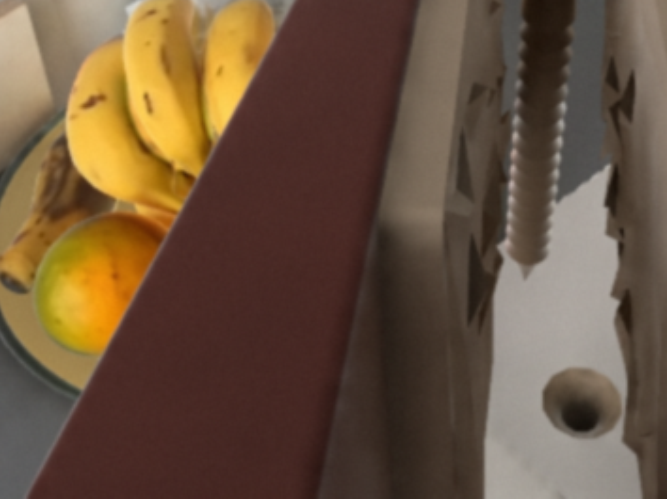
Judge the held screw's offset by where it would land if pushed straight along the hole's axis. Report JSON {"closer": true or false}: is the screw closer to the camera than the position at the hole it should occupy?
{"closer": true}

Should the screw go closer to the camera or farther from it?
Farther

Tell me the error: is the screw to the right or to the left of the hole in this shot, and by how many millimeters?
To the left, 6 millimeters

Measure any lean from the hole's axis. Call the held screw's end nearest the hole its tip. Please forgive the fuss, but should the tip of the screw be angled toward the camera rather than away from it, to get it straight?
Yes

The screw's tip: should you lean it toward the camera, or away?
toward

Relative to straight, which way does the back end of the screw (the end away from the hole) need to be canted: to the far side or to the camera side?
Far side
